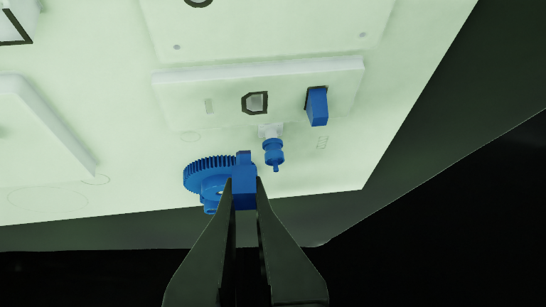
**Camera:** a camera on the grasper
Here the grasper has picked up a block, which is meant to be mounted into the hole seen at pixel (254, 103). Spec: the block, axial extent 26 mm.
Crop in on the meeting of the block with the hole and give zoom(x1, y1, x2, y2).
zoom(130, 50, 320, 240)
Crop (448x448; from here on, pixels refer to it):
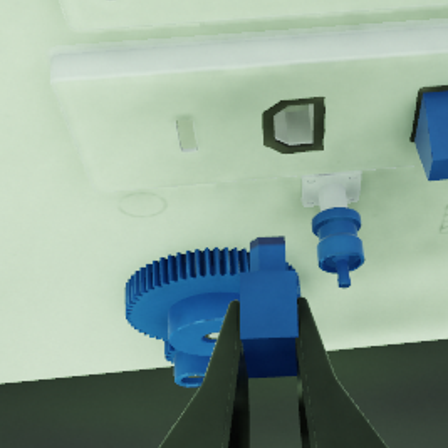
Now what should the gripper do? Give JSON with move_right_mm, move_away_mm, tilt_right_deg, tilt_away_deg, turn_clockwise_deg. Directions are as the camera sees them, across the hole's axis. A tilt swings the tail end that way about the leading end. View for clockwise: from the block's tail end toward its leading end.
{"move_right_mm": 9.7, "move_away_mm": 0.7, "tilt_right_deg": 3, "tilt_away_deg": 4, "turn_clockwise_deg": 0}
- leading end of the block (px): (267, 255)
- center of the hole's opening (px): (294, 127)
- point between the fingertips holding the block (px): (273, 318)
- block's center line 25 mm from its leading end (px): (270, 352)
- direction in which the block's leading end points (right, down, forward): [-0.06, -0.85, 0.52]
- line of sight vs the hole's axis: 55°
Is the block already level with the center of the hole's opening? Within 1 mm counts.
no
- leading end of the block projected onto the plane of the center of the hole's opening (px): (255, 129)
